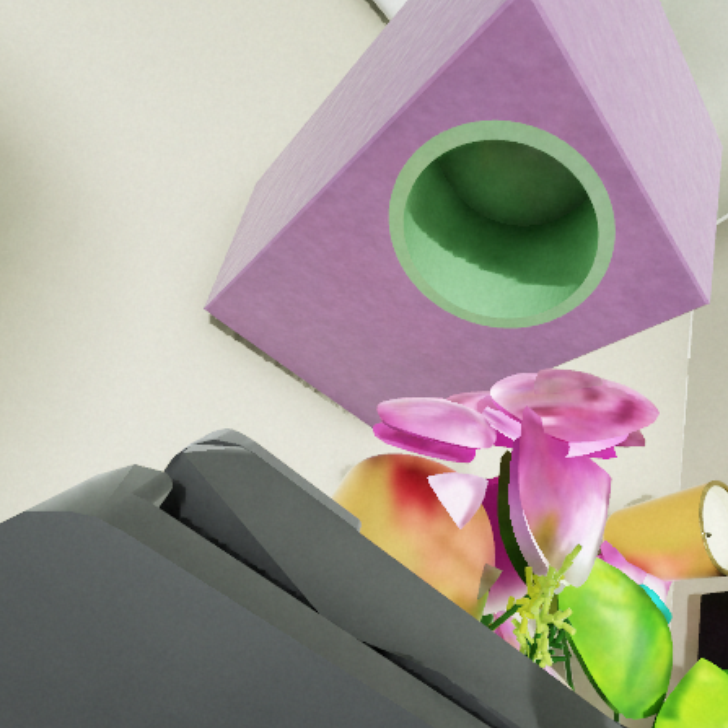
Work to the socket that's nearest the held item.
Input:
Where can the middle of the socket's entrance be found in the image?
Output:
(498, 242)

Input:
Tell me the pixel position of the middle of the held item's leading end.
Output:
(423, 515)

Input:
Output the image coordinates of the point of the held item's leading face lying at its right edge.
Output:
(501, 545)

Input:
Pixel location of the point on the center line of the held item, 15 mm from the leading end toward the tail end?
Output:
(404, 556)

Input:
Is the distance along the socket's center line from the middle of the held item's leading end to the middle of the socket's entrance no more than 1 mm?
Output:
No

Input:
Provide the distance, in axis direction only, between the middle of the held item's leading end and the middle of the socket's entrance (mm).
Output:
66.5 mm

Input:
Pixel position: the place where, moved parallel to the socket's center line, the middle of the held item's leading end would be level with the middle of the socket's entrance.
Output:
(468, 325)

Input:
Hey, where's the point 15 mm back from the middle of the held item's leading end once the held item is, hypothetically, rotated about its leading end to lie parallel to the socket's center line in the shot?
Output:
(411, 565)

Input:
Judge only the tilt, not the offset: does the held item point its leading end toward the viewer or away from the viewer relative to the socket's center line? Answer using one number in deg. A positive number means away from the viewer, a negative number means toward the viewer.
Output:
14.3

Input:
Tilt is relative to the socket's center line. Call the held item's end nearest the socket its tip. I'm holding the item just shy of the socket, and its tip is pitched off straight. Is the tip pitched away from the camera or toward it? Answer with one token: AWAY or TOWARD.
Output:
AWAY

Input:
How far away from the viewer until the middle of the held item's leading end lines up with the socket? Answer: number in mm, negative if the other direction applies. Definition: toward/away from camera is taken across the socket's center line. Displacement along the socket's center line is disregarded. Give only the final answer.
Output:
-30.7

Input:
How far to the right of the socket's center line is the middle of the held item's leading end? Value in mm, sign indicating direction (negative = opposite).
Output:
-2.9

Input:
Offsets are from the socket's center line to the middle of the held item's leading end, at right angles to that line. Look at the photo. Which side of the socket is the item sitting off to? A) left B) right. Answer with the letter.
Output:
A
